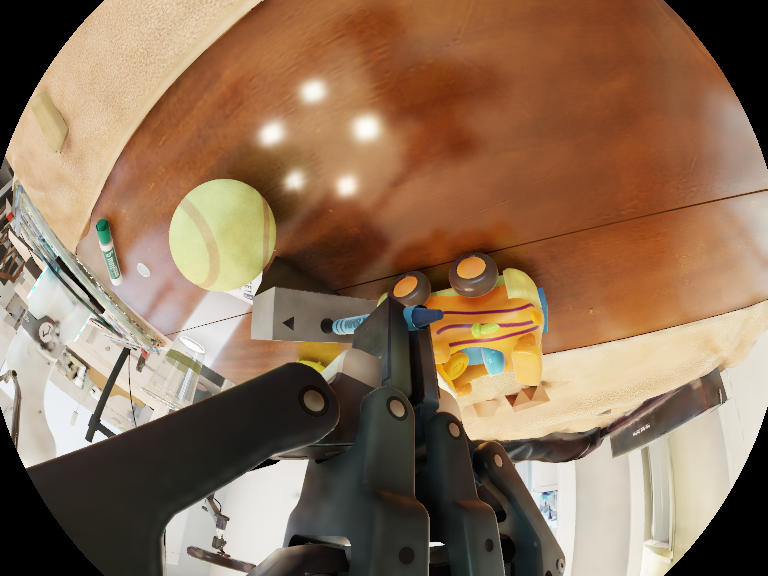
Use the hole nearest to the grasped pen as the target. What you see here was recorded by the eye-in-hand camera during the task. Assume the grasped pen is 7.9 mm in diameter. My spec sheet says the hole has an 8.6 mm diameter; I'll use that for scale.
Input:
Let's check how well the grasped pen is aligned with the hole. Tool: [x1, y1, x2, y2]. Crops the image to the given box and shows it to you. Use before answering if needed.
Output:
[310, 280, 410, 380]
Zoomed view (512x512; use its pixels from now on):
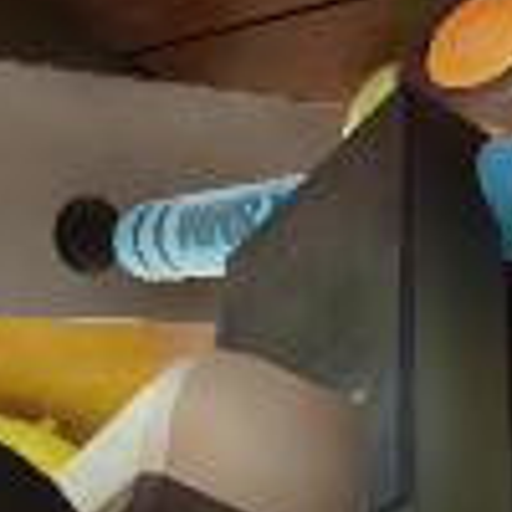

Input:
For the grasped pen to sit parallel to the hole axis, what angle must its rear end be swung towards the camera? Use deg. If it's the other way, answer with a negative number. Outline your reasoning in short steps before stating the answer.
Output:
If it were straight, the grasped pen would be seen about 31° from end-on
It's seen about 21° from end-on
Its rear end leans 31 - 21 = 10° nearer to the camera, so its leading end points further from the camera
=> -10

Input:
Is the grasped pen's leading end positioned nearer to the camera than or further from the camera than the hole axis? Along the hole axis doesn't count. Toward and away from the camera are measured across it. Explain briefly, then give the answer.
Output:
Leading end at (144, 241), hole at (89, 235)
Gap along the axis ≈ 3.5 mm
Pushed straight in, it lands at (127, 242)
Its miss has a component of 37.1 px further from the camera
Scale that way ≈ 8.07 px/mm
Offset = 37.1 / 8.07 = 4.6 mm
=> Further
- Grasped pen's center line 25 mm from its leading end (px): (241, 230)
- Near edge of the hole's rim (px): (53, 237)
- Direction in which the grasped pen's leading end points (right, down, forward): [-0.50, 0.17, 0.85]
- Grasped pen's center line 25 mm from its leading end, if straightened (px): (286, 231)
